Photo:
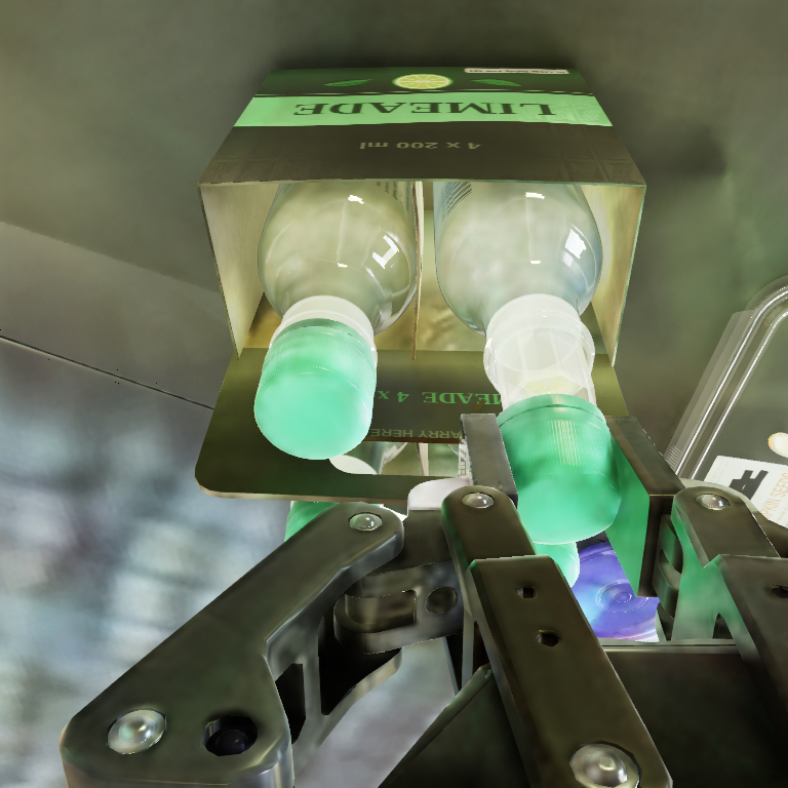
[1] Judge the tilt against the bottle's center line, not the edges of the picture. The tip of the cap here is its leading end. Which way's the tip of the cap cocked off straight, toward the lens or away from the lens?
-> Toward
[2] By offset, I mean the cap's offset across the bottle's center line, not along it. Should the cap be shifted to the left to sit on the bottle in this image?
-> No
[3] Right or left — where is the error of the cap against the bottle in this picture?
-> Left
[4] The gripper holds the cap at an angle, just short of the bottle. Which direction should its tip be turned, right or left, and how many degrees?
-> Left, 2 degrees
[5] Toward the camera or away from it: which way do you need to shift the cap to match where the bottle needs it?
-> Toward
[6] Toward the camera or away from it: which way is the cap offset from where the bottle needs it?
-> Away
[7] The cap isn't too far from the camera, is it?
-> Yes, it is.
